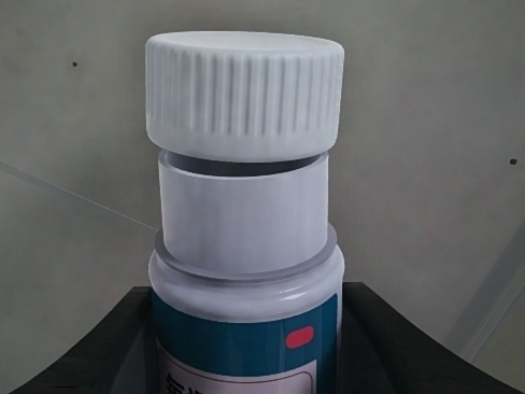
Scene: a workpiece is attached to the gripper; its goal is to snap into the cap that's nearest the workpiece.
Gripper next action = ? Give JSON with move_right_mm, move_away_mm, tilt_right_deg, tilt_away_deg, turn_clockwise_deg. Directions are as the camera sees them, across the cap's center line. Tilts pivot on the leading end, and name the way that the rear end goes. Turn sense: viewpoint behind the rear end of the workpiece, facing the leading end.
{"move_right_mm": -0.4, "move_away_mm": 5.1, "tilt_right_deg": -4, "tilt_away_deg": 1, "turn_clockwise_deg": 0}

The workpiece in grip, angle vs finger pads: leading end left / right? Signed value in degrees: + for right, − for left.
-1
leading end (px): [243, 151]
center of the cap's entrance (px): [241, 133]
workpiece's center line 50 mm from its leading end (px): [249, 384]
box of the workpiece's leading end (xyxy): [158, 130, 328, 179]
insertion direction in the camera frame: [0.03, -0.96, -0.27]
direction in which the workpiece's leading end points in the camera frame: [-0.03, -0.97, -0.25]
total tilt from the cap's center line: 4°
